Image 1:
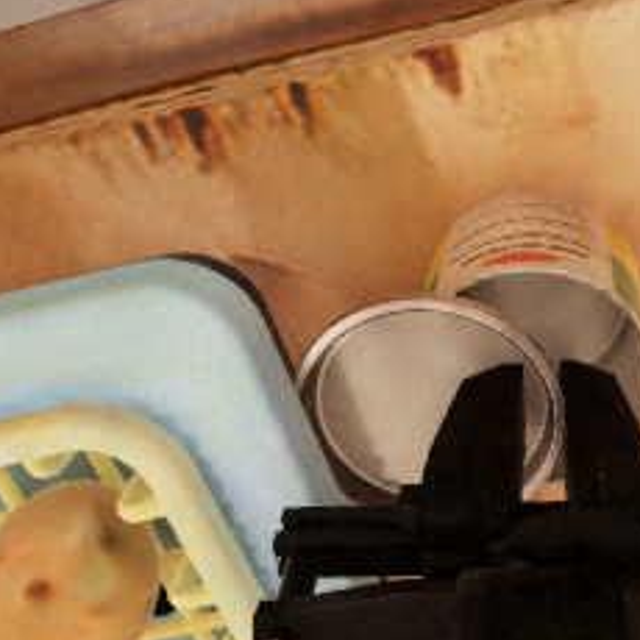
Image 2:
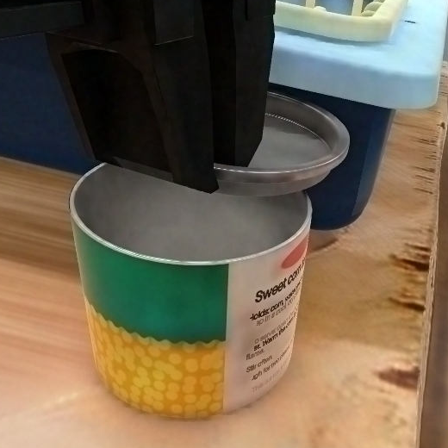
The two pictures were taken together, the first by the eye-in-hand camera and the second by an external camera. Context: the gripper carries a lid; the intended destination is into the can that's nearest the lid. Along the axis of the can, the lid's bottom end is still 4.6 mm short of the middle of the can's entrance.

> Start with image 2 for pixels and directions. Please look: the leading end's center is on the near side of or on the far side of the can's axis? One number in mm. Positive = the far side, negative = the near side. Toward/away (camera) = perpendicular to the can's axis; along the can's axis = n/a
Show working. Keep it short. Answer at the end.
Image 2: leading end at (240, 150), can at (197, 196)
Image 1: leading end at (432, 402), can at (532, 383)
Let g be the gap along the axis, d the offset away from image 2's camera, and s the offset to the right in image 2
s ≈ 11.1 mm
In image 2 it looks 13.7 mm out along the axis: 0.87 g + 0.49 d - 0.02 s = 13.7
In image 1 it looks -23.0 mm across the axis (right is positive): -0.8 d - 0.59 s = -23.0
Solving: g = 4.4 mm, d = 20.6 mm
Final answer: 20.6
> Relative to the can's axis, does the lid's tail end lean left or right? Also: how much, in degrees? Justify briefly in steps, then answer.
Leading end at (240, 150)
10 mm back along its center line: (242, 116)
If it were straight, that would be at (242, 116)
The difference has a component of 0.3 px right
At about 3.65 px/mm, that's 0.3 / 3.65 = 0.1 mm
Its tail end leans asin(0.1 / 10) = 1° that way, so its leading end points left
Final answer: Right, 1 degree
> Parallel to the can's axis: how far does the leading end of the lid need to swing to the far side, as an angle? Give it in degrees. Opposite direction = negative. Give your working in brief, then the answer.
If it were straight, the lid would be seen about 66° from end-on
It's seen about 65° from end-on
Its tail end leans 66 - 65 = 1° to the near side, so its leading end points to the far side
Final answer: -1
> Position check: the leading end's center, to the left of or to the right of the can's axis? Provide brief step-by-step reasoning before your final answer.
Leading end at (240, 150), can at (197, 196)
Gap along the axis ≈ 4.6 mm
Pushed straight in, it lands at (239, 164)
Its miss has a component of 40.9 px right
Scale that way ≈ 3.7 px/mm
Offset = 40.9 / 3.7 = 11.1 mm
Final answer: Right
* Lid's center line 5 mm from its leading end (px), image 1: (430, 413)
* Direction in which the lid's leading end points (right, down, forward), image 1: [-0.02, -0.44, 0.90]
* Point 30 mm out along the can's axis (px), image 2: (197, 79)
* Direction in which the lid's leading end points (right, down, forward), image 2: [-0.17, 0.79, 0.59]
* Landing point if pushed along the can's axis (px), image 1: (434, 392)
